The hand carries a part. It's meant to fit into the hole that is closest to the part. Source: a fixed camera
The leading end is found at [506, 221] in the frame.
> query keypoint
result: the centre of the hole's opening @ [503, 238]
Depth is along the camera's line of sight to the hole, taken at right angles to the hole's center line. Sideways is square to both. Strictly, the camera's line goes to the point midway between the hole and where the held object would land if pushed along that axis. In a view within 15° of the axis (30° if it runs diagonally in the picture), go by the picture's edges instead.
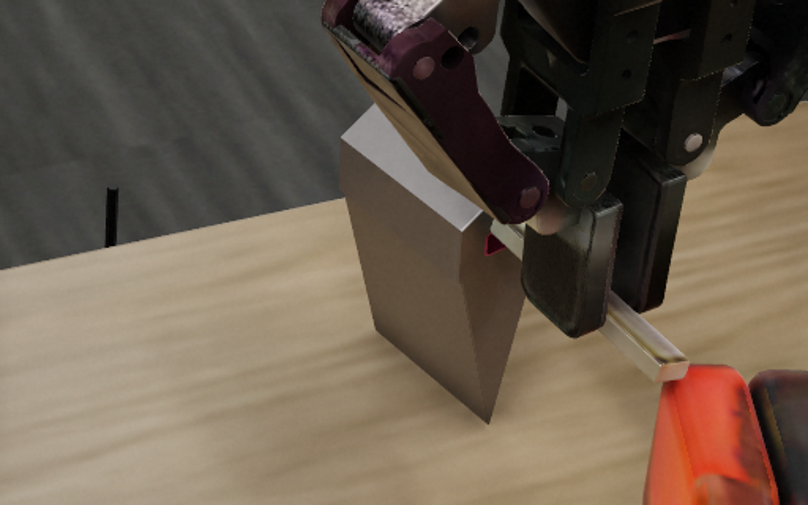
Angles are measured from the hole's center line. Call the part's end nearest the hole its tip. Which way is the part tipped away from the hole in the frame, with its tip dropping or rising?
rising
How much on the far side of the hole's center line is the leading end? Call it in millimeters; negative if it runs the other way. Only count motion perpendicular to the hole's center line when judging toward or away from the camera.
-3.6
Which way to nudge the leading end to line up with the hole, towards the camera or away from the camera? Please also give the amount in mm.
away, 3.6 mm
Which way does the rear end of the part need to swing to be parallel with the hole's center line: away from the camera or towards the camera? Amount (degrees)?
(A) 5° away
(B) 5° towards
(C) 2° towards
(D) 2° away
D
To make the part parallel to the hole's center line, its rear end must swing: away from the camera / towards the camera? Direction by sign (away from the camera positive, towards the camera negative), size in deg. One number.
2
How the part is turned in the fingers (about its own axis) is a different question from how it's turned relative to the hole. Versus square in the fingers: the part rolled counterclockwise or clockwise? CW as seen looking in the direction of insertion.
clockwise
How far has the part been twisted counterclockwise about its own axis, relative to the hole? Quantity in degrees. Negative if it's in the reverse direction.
-17
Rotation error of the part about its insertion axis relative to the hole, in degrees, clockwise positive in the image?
+17
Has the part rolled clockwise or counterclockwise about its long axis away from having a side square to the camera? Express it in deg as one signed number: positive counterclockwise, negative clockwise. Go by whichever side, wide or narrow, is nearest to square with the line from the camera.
34
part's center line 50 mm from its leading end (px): [645, 347]
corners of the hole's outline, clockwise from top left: [488, 235], [521, 220], [519, 240], [486, 255]
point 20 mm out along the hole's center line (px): [562, 283]
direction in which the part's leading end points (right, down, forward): [-0.56, -0.54, 0.63]
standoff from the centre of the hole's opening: 0.4 mm
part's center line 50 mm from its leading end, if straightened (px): [659, 337]
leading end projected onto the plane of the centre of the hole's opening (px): [505, 220]
